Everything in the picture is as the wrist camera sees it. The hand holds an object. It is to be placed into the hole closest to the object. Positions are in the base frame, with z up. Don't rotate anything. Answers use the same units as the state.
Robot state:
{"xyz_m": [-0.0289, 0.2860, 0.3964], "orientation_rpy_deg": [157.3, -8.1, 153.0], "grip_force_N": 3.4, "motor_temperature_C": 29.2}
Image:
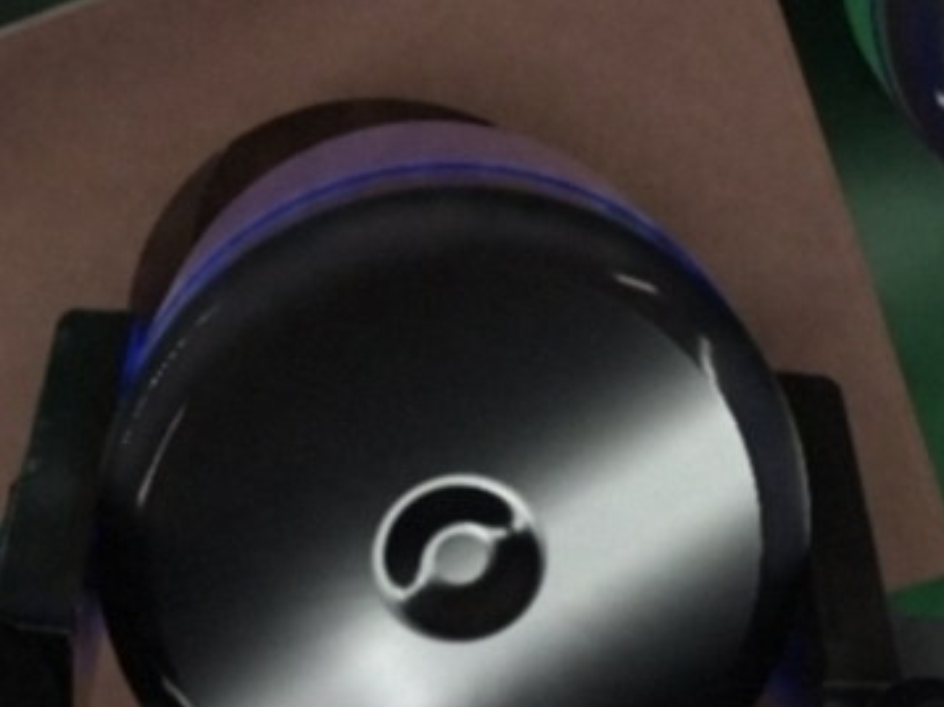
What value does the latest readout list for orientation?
[157.3, -8.1, 153.0]
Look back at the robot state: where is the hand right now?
[-0.0289, 0.2860, 0.3964]
